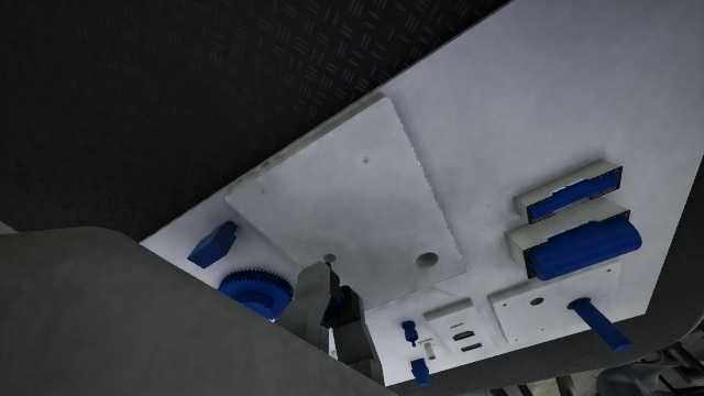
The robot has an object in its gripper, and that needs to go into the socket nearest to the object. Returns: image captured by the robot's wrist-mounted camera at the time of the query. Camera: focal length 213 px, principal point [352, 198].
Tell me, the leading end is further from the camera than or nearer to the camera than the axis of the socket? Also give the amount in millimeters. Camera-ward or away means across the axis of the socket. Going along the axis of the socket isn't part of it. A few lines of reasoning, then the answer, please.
Leading end at [324, 266], socket at [329, 258]
Gap along the axis ≈ 12.3 mm
Pushed straight in, it lands at [325, 252]
Its miss has a component of 5.6 px nearer to the camera
Scale that way ≈ 0.98 px/mm
Offset = 5.6 / 0.98 = 5.7 mm
So: 5.7 mm nearer
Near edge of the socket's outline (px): [329, 254]
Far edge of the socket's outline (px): [329, 262]
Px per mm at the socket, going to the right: 1.4
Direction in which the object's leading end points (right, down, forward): [-0.27, -0.42, 0.86]
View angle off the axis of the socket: 48°
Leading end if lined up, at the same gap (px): [328, 272]
